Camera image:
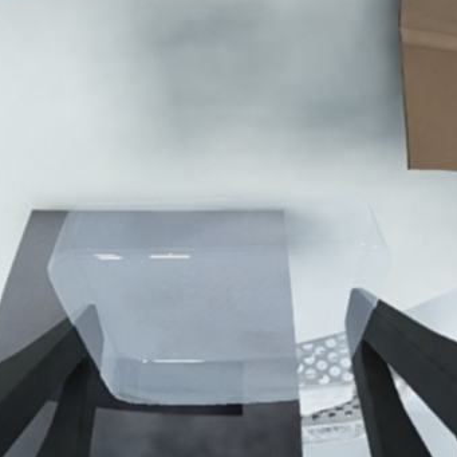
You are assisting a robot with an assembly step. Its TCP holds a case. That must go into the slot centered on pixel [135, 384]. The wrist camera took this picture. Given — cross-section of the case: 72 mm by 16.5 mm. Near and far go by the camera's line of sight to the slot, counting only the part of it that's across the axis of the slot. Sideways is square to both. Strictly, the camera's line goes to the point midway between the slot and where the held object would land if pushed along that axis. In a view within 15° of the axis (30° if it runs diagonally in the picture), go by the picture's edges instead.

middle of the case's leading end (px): x=226, y=382
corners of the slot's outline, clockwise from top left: x=44, y=350, x=244, y=361, x=244, y=415, x=34, y=398
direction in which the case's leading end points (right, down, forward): [0.02, 0.80, 0.60]
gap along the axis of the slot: 6.3 mm
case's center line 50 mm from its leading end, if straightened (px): x=220, y=321
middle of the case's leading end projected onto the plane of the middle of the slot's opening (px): x=226, y=387
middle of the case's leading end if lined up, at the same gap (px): x=131, y=379
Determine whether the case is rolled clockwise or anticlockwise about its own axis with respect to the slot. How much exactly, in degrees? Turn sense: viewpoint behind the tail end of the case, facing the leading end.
anticlockwise, 2°
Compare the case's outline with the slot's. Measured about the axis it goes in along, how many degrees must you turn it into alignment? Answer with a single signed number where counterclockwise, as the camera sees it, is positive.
-2 degrees
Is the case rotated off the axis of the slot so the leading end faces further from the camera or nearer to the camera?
nearer
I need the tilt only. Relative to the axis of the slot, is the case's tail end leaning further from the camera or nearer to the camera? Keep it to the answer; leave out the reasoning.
further
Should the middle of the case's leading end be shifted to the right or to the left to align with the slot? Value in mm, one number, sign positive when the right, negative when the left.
-28.4
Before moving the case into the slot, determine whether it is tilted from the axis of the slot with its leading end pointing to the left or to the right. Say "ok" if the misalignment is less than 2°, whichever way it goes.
left
